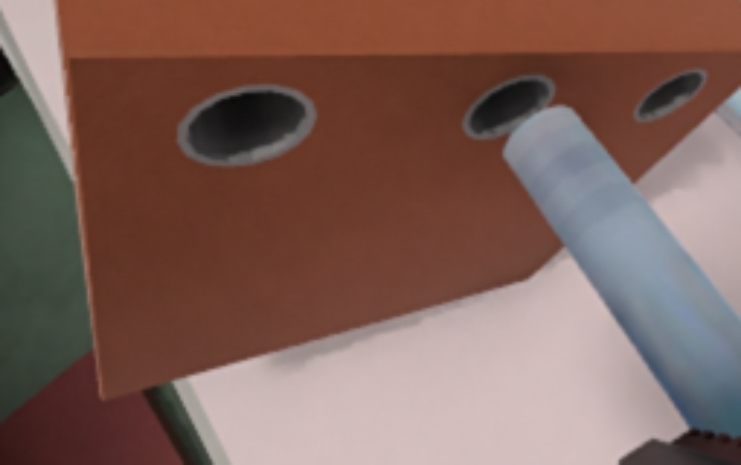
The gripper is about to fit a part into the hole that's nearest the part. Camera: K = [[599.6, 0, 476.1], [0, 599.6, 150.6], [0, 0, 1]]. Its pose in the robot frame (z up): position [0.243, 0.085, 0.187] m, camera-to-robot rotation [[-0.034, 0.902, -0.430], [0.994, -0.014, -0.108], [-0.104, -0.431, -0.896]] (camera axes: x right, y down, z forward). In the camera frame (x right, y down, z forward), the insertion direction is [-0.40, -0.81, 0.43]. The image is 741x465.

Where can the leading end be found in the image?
(539, 136)
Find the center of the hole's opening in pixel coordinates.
(509, 108)
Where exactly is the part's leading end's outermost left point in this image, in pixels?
(504, 159)
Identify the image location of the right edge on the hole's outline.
(548, 87)
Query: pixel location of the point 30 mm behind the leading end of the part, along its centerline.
(694, 344)
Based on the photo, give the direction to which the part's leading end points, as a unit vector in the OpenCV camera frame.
[-0.48, -0.72, 0.50]
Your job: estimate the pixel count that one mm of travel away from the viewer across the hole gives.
3.5
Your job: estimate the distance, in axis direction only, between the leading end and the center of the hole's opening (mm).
6.4 mm
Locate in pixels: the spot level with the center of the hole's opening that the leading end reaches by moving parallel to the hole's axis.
(517, 97)
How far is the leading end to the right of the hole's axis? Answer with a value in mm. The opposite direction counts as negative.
+1.7
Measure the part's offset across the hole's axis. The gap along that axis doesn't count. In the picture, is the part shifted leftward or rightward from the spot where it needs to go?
It's shifted rightward.
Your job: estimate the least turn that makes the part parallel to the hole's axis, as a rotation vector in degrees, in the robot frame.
[-2, 5, -6]
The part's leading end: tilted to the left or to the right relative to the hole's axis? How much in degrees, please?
left, 7 degrees
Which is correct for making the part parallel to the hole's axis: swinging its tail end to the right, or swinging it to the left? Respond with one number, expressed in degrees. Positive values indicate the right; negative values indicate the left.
-7
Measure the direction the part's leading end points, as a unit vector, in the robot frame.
[-0.85, -0.52, -0.09]
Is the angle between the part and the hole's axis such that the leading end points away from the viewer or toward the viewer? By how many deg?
away, 4 degrees
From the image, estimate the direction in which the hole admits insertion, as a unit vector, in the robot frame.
[-0.90, -0.43, 0.00]
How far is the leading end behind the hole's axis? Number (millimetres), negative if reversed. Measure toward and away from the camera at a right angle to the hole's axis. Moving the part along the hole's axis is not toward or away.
-1.7
